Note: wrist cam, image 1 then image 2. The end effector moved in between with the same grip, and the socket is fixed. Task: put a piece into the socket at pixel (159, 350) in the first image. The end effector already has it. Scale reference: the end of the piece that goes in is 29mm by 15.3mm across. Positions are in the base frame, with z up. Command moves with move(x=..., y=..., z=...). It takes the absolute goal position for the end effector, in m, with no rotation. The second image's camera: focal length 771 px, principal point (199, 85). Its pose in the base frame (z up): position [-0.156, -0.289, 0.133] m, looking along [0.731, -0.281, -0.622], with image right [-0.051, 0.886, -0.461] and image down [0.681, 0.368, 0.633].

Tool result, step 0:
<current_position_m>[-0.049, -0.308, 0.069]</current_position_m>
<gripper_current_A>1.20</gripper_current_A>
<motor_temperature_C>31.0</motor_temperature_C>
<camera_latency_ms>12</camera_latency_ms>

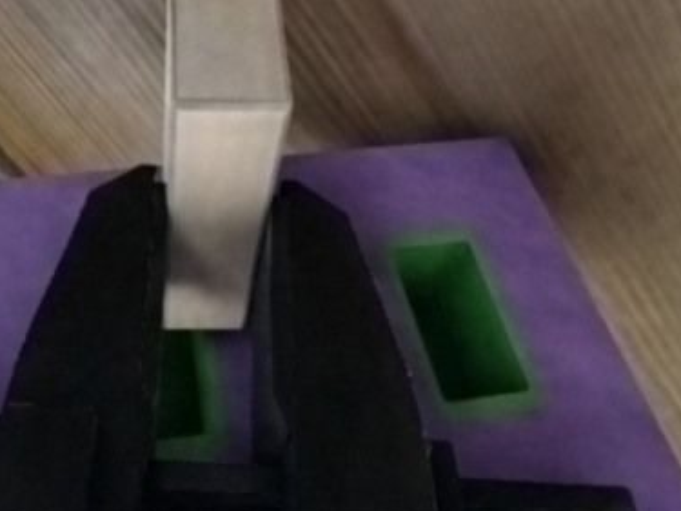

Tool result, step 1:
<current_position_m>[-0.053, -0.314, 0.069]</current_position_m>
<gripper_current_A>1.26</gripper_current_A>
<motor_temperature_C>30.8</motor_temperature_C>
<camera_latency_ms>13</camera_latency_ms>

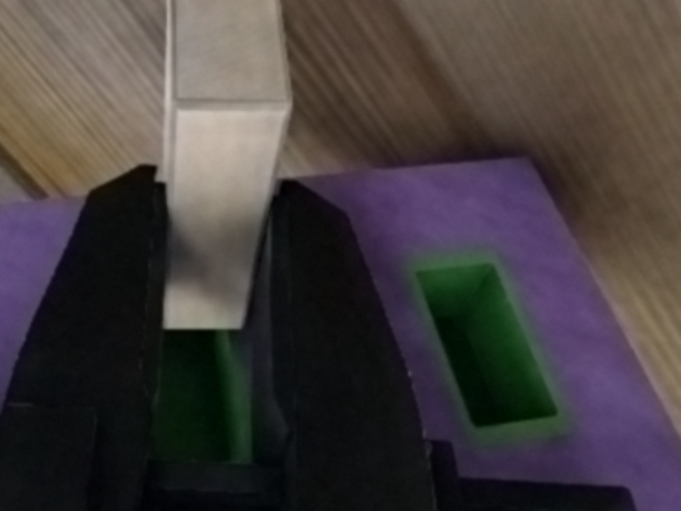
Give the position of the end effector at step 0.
[-0.049, -0.308, 0.069]
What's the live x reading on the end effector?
-0.053
